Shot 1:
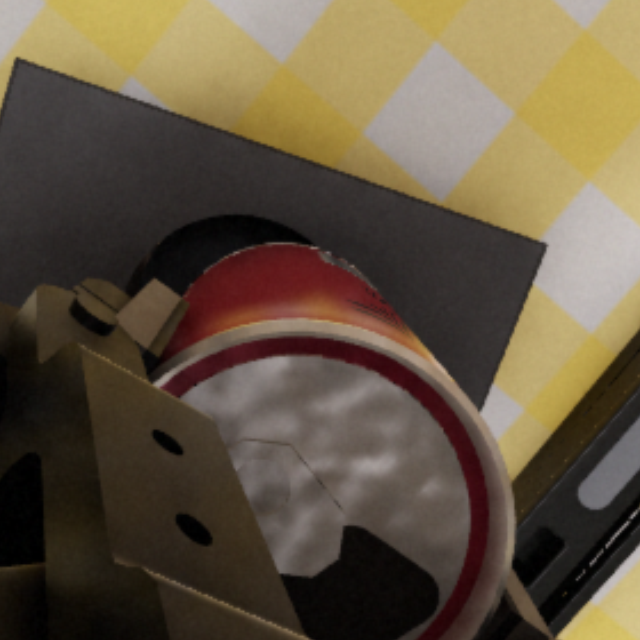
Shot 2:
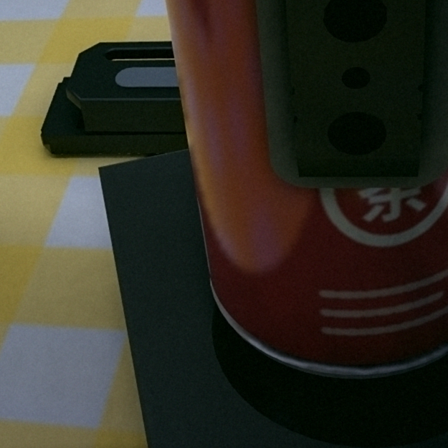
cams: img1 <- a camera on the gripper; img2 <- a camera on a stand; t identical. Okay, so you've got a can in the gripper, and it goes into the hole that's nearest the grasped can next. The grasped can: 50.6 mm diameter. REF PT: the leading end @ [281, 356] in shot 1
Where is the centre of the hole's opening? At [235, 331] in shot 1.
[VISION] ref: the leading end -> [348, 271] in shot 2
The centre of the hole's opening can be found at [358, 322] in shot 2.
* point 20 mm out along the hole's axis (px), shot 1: [232, 354]
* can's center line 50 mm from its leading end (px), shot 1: [287, 433]
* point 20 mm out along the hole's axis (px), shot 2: [357, 241]
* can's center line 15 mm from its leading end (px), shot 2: [346, 211]
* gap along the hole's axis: 1.3 mm
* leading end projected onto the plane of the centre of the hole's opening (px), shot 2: [348, 275]
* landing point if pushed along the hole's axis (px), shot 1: [281, 355]
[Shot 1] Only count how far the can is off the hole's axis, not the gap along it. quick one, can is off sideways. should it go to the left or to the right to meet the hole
to the left
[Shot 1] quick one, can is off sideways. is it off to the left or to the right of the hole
to the right
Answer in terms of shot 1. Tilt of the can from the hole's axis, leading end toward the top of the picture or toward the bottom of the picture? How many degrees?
down, 1°
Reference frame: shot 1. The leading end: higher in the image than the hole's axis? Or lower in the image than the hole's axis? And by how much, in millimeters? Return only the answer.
lower, 5.3 mm
